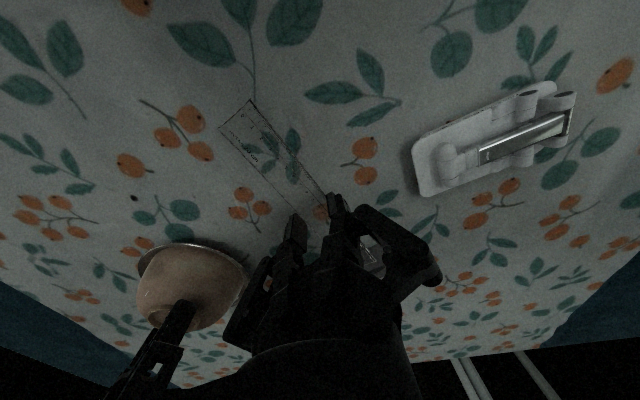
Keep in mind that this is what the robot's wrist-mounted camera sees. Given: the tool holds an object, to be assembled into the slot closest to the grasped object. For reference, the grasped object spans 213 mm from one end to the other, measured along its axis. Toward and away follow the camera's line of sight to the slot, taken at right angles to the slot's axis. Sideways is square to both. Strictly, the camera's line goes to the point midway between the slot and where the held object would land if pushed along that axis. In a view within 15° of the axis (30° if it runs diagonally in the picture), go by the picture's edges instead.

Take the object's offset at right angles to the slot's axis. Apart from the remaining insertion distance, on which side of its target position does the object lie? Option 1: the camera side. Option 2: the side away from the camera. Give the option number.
2

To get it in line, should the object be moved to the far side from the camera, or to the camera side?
To the camera side, 13.4 mm.

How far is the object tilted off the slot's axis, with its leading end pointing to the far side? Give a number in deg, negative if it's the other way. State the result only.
1
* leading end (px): (363, 265)
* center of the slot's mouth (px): (369, 273)
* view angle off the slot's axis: 38°
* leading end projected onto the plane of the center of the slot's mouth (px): (363, 266)
